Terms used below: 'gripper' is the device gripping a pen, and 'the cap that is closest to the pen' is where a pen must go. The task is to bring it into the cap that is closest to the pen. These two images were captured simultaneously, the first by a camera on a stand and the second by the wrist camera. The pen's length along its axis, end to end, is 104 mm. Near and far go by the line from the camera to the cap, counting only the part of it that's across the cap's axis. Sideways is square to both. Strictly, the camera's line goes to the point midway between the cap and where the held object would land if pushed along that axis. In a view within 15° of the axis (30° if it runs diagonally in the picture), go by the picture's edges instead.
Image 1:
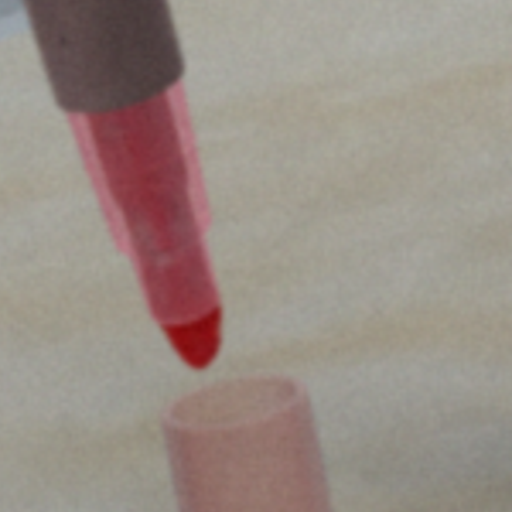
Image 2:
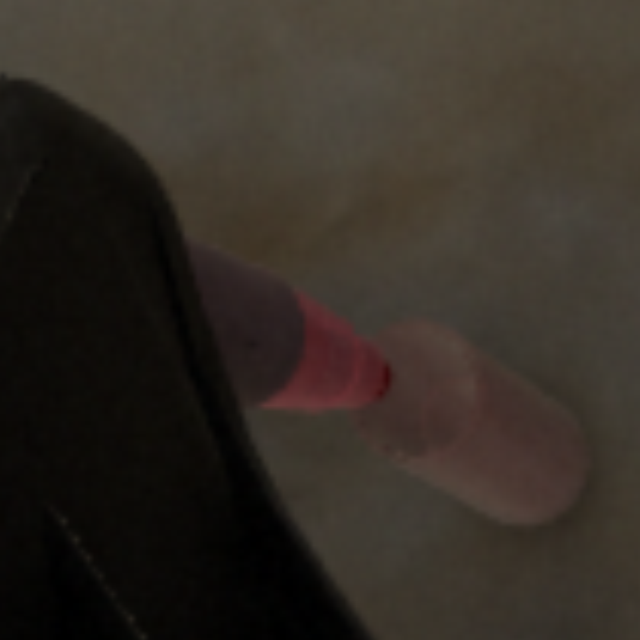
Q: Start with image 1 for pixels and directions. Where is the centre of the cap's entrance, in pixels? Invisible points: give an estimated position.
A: (233, 401)

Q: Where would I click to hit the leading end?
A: (203, 368)

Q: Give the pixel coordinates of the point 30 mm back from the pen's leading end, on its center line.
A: (108, 43)

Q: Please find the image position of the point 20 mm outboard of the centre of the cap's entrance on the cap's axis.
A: (188, 176)

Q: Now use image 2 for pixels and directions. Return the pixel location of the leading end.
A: (379, 380)

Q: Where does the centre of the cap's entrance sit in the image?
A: (414, 391)

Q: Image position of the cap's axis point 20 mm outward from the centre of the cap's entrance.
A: (343, 347)

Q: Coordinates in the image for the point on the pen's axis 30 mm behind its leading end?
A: (218, 330)

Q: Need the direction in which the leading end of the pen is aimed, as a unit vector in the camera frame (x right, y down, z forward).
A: [0.51, 0.32, 0.80]

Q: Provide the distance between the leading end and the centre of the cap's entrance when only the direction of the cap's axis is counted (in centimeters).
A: 0.37 cm

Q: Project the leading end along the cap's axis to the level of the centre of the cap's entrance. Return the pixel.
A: (391, 388)

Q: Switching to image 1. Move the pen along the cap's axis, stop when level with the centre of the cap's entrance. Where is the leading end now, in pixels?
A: (212, 408)

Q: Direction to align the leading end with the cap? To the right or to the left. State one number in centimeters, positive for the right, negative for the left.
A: 0.19

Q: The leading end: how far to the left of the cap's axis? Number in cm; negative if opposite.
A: 0.19

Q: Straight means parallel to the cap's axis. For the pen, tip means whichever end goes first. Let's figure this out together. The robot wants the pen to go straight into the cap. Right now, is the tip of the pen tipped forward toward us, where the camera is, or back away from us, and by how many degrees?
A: Back away from us, 6 degrees.

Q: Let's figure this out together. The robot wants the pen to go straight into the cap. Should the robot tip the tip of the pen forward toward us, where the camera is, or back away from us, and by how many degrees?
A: Forward toward us, 6 degrees.

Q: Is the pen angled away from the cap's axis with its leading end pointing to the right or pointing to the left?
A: right

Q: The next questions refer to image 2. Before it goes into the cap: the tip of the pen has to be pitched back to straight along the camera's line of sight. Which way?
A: Away from the lens

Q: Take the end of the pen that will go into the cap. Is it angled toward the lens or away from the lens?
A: Toward the lens

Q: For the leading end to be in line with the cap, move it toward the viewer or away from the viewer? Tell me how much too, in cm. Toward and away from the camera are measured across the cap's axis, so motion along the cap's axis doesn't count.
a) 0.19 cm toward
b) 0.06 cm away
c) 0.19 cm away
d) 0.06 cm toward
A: a

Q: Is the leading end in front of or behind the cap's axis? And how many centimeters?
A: behind, 0.19 cm
